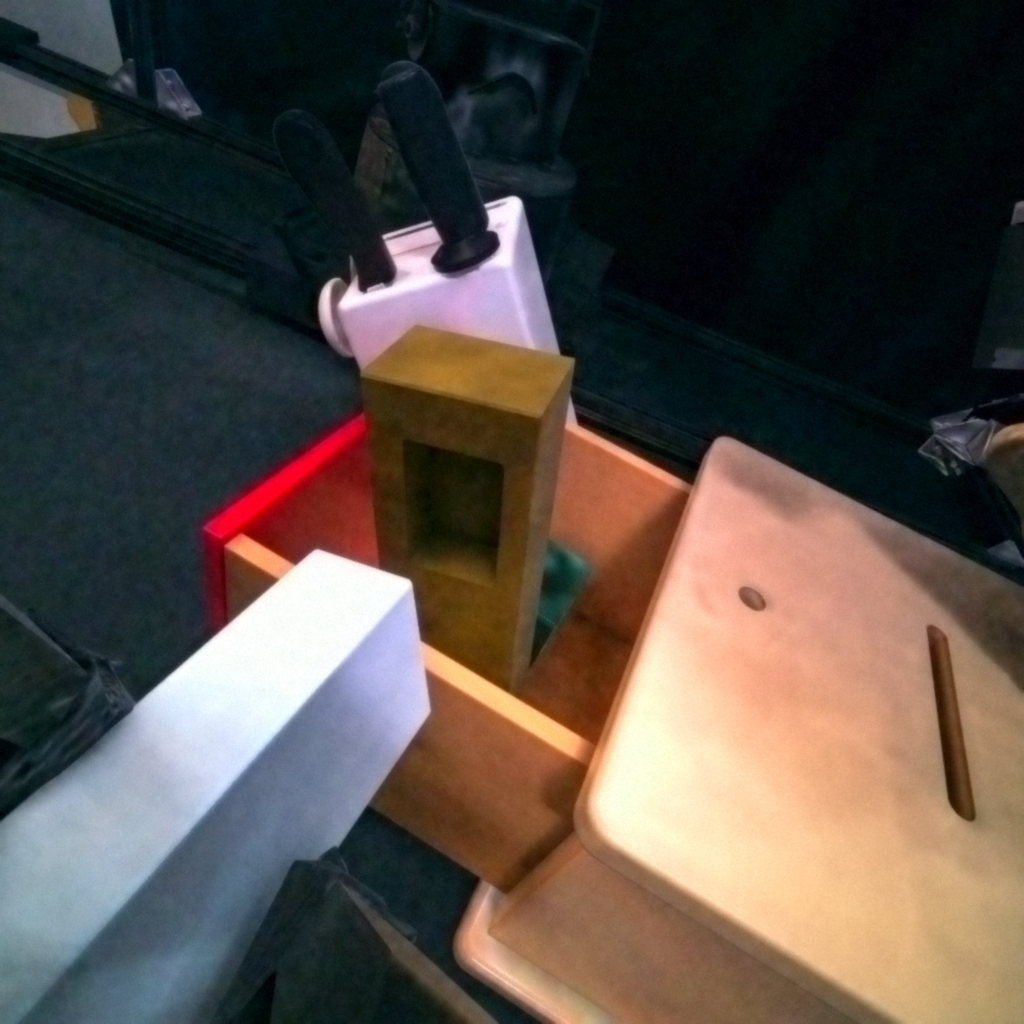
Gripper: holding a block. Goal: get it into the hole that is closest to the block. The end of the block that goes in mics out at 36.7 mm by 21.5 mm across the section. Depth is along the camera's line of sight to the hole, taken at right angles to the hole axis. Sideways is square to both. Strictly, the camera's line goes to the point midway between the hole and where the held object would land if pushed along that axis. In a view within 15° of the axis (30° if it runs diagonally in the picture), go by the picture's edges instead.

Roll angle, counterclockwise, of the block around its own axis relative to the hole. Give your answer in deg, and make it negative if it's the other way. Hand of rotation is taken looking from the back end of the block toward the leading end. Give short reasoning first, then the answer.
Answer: Across its leading end, its midline runs from [333, 616] to [424, 651]
Matched to the hole, that would run from [332, 612] to [425, 655]
So it's rolled about 6° counterclockwise
Answer: 6

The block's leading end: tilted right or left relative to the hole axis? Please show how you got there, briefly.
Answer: Leading end at [377, 633]
50 mm back along its center line: [158, 884]
If it were straight, that would be at [198, 910]
The difference has a component of 48.7 px left
At about 7.52 px/mm, that's 48.7 / 7.52 = 6.5 mm
Its back end leans asin(6.5 / 50) = 7° that way, so its leading end points right
Answer: Right

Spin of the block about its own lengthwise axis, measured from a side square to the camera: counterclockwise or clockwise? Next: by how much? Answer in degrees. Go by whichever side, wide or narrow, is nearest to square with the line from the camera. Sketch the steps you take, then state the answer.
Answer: Across its leading end, its midline runs from [333, 616] to [424, 651]
Square to the camera, that would run from [335, 597] to [419, 669]
So it's rolled about 34° counterclockwise
Answer: Counterclockwise, 34°

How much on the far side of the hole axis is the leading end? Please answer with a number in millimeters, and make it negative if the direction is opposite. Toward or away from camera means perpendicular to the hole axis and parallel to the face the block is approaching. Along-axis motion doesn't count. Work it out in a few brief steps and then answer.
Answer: Leading end at [377, 633], hole at [451, 519]
Gap along the axis ≈ 37.5 mm
Pushed straight in, it lands at [452, 517]
Its miss has a component of 1.7 px toward the camera
Scale that way ≈ 2.92 px/mm
Offset = 1.7 / 2.92 = 0.6 mm
Answer: -0.6

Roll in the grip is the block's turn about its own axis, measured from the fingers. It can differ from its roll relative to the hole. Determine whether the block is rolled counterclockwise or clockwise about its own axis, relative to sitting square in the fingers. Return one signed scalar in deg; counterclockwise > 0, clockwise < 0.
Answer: 26
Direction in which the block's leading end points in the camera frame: [0.43, -0.53, 0.73]
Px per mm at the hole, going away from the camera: 2.9
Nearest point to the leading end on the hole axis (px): [377, 634]
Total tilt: 8°
